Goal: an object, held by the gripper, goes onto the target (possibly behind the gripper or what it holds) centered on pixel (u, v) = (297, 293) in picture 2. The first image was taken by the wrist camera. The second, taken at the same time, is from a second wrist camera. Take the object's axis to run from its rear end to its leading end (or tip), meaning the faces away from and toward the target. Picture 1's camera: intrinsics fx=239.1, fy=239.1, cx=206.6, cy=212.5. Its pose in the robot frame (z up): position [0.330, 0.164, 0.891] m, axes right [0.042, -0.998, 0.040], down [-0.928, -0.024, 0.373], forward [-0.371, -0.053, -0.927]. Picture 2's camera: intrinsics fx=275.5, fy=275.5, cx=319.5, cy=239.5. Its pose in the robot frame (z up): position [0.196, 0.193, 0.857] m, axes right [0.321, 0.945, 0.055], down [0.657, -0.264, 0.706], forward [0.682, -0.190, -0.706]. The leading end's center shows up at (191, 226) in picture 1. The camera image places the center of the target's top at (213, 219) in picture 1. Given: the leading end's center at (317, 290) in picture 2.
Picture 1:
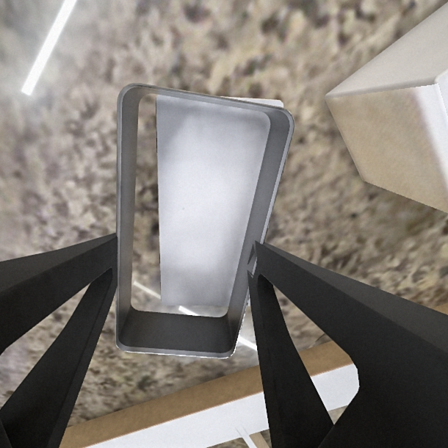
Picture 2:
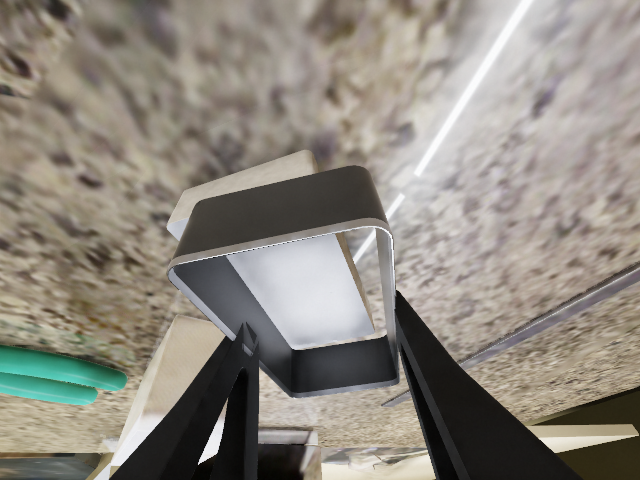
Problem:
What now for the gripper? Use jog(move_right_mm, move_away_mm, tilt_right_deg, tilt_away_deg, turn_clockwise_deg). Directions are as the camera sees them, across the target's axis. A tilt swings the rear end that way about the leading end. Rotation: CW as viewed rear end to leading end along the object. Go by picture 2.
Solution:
jog(-8.5, 5.8, 0, 0, -5)
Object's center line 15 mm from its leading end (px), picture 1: (190, 242)
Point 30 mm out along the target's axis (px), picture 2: (296, 367)
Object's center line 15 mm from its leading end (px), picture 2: (319, 324)
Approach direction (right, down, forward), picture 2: [-0.06, -0.71, 0.71]
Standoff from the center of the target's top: 2.5 mm
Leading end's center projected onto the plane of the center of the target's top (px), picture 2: (317, 284)
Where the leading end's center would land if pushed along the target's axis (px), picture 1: (191, 224)
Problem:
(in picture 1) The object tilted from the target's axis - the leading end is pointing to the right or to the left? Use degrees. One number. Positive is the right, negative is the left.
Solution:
0.2
